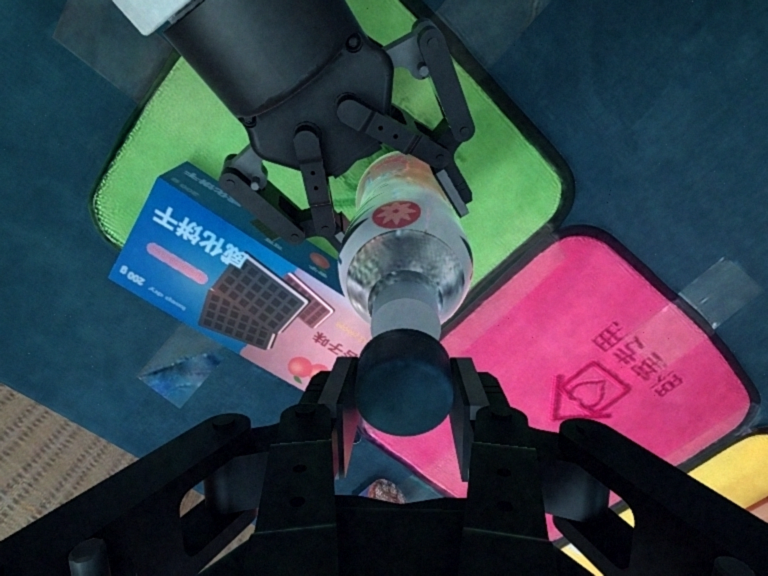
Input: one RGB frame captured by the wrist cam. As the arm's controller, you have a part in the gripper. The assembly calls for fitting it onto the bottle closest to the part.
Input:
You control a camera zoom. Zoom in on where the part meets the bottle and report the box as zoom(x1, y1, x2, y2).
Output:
zoom(330, 260, 490, 420)
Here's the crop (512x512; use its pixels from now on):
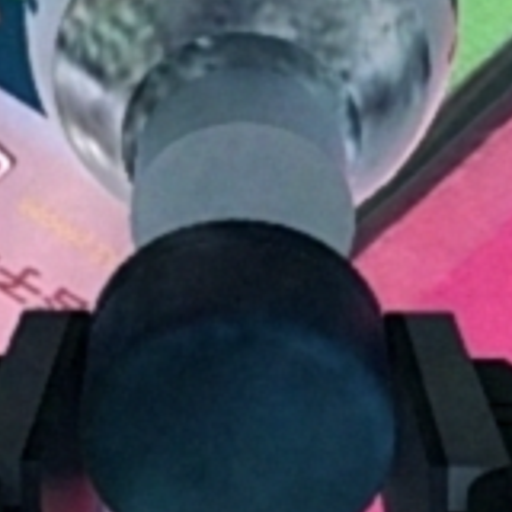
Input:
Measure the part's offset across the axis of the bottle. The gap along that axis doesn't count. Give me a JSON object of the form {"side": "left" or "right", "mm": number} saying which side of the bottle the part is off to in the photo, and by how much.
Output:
{"side": "left", "mm": 0.6}
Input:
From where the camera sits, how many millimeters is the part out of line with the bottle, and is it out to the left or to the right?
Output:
0.6 mm, to the left
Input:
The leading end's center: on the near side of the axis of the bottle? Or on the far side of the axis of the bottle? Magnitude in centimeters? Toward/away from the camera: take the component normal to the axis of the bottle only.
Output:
0.16 cm to the far side
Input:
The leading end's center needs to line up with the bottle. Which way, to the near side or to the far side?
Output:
near side
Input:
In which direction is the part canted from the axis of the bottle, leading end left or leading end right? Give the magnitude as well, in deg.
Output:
1 degree right
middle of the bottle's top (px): [242, 223]
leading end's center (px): [237, 344]
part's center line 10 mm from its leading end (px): [236, 403]
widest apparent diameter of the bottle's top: 225 px
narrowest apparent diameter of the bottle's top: 194 px
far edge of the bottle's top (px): [242, 318]
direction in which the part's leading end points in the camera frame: [0.05, -0.44, 0.90]
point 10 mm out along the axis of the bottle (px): [242, 268]
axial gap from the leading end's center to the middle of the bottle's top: 2.24 cm
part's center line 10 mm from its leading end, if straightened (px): [237, 402]
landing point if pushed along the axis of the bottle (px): [236, 235]
